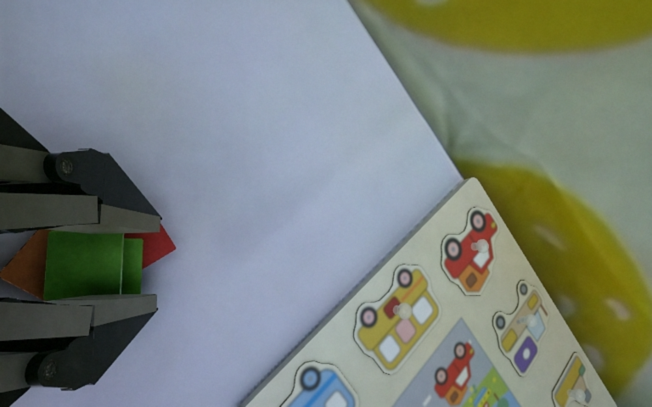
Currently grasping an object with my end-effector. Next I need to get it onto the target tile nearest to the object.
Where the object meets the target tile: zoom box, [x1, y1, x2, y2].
[0, 170, 190, 360]
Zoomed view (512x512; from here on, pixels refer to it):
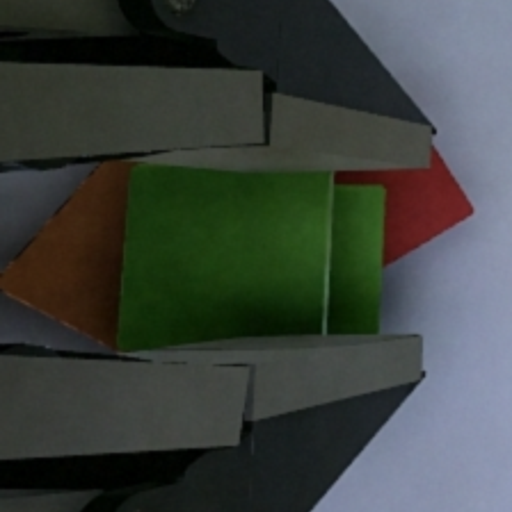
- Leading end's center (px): (233, 254)
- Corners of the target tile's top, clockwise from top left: (201, 182), (386, 184), (379, 345), (188, 355)
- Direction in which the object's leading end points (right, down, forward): [-0.25, 0.14, 0.96]
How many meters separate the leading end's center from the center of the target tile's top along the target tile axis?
Unclear when looking along the axis: about 0.0000 to 0.0180 m. A side view would settle it.
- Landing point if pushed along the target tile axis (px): (235, 256)
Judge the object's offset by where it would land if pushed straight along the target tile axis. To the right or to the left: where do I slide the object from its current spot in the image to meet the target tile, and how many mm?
To the right, 7.8 mm
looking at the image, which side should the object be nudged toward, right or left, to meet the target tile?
right
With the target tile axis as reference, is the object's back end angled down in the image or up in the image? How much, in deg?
Hard to tell from this view: probably between 16° up and 12° down. A closer look or another angle would help.
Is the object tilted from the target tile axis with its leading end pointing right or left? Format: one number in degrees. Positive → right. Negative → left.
14
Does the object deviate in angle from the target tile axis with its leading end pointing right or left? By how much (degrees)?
14° right
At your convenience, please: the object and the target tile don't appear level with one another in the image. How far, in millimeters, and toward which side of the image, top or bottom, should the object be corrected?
Toward the bottom, 1.5 mm
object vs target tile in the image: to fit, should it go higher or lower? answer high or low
low
